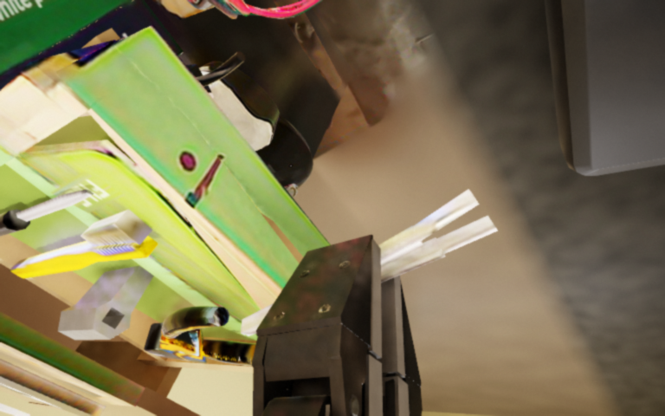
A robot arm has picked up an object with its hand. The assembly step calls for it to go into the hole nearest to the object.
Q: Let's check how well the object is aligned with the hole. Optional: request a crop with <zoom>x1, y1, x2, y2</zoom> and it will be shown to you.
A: <zoom>40, 156, 300, 416</zoom>
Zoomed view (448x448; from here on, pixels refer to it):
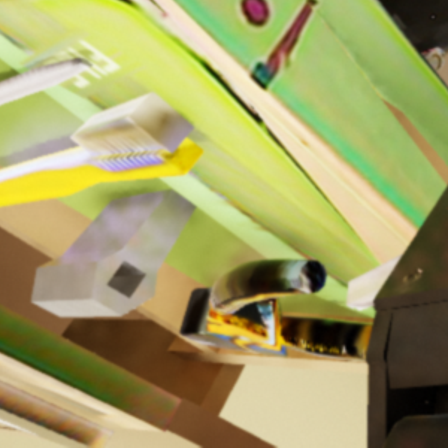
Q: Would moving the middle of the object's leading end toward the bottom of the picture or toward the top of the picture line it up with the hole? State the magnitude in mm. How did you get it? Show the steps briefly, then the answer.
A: Leading end at (353, 296), hole at (126, 279)
Gap along the axis ≈ 99.5 mm
Pushed straight in, it lands at (128, 303)
Its miss has a component of 24.6 px toward the bottom of the picture
Scale that way ≈ 3.37 px/mm
Offset = 24.6 / 3.37 = 7.3 mm
Final answer: up, 7.3 mm
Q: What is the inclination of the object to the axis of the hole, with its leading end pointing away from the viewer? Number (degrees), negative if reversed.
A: -9
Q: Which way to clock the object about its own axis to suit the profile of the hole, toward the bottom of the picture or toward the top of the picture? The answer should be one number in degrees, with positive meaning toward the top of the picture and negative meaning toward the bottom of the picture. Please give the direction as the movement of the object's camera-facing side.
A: +3
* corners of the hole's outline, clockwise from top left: (124, 260), (146, 274), (129, 298), (106, 284)
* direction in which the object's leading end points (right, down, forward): [-0.84, 0.46, 0.28]
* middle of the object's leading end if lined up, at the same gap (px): (349, 263)
